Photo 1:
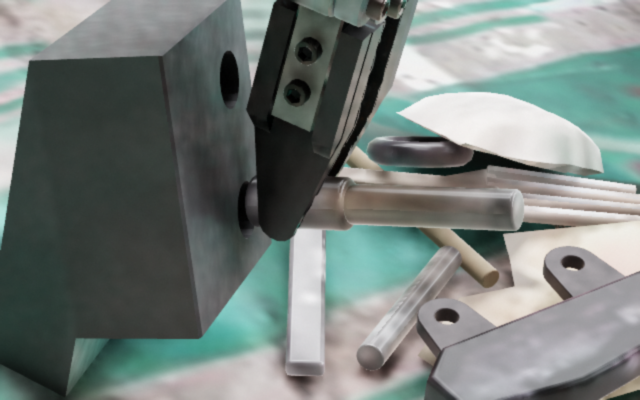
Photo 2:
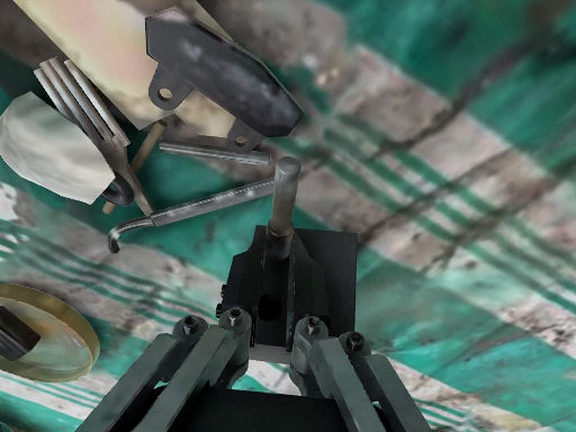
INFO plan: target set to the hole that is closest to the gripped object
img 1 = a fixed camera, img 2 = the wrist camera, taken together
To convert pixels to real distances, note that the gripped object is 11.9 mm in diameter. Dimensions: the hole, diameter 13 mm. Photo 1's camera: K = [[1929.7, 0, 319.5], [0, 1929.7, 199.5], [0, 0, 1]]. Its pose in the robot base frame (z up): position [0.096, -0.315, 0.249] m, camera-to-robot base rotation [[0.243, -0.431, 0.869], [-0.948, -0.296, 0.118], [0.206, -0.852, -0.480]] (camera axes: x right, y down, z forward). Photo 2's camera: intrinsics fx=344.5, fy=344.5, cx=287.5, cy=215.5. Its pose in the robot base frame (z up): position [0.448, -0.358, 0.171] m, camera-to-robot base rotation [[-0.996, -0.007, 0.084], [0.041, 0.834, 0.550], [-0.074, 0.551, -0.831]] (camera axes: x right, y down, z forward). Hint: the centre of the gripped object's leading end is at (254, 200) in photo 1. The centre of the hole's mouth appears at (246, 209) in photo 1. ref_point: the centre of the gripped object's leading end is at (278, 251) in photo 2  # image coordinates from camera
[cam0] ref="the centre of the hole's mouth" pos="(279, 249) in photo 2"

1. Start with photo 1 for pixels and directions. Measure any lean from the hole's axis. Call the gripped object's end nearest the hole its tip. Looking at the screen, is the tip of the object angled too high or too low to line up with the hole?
Too high

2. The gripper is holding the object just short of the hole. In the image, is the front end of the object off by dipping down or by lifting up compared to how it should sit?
up

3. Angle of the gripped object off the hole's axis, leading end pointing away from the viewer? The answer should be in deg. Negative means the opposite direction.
7
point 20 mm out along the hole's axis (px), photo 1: (332, 208)
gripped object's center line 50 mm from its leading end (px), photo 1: (466, 208)
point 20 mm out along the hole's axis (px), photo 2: (275, 226)
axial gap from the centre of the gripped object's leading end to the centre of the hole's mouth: 2.2 mm
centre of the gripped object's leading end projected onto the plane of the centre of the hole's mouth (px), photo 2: (278, 253)
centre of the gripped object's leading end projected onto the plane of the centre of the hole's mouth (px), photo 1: (245, 200)

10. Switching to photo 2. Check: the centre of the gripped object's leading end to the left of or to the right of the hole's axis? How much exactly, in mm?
left, 0.5 mm

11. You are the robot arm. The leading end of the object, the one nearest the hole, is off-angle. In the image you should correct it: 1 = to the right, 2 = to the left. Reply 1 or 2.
1

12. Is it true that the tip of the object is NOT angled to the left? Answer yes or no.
no

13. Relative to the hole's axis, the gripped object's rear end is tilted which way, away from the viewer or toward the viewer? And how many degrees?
toward, 2°
